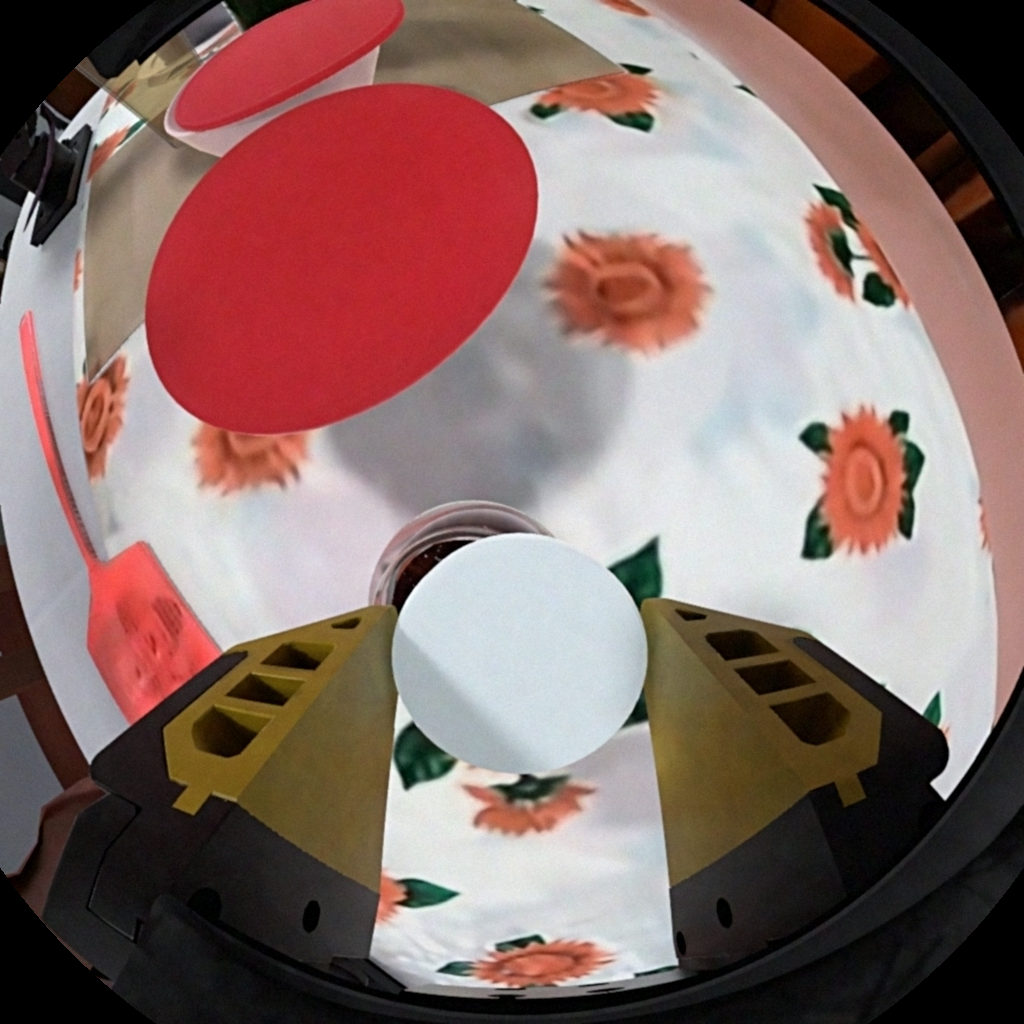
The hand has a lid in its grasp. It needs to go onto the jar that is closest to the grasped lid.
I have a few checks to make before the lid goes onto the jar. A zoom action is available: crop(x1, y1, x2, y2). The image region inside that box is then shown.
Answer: crop(290, 410, 730, 850)
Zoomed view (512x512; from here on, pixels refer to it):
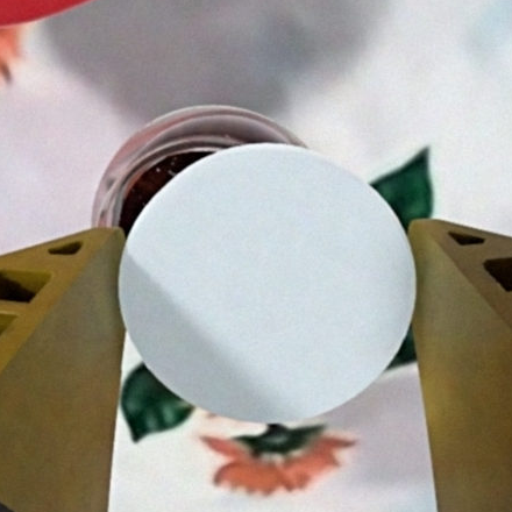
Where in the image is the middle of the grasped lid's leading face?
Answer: (267, 282)
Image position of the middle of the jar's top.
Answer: (202, 255)
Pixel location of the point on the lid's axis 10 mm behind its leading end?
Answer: (267, 299)
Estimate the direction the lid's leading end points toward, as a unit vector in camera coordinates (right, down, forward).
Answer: [0.01, -0.01, 1.00]
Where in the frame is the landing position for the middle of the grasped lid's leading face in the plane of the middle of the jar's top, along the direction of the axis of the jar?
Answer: (267, 267)
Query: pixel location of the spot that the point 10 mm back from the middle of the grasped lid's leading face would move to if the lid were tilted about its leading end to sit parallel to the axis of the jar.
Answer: (267, 300)
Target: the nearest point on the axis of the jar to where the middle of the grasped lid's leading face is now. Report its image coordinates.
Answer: (196, 268)
